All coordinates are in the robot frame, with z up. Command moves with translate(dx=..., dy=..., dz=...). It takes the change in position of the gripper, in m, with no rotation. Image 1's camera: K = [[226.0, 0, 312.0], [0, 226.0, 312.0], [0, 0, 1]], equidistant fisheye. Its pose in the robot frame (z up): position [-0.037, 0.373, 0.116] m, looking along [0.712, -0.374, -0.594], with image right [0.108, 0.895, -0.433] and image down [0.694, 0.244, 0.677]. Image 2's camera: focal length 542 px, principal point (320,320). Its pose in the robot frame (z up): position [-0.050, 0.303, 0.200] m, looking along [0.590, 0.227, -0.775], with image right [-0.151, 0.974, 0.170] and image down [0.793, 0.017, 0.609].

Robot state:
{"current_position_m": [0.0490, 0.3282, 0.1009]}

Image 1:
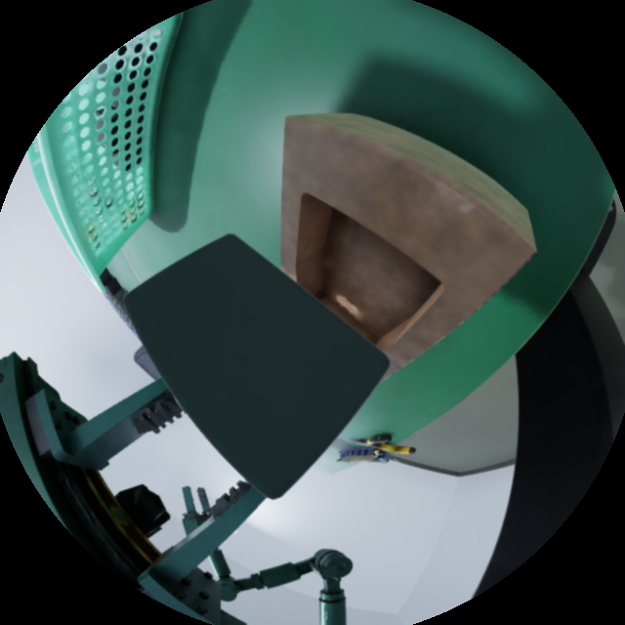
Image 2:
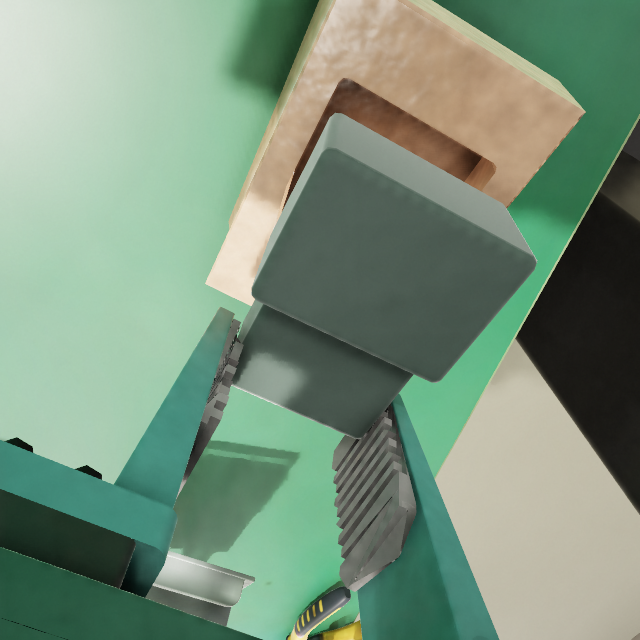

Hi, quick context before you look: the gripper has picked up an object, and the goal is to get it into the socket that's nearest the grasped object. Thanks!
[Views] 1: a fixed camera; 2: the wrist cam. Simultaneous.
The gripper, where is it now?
[0.0490, 0.3282, 0.1009]

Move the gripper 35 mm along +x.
translate(dx=0.0350, dy=0.0000, dz=0.0000)
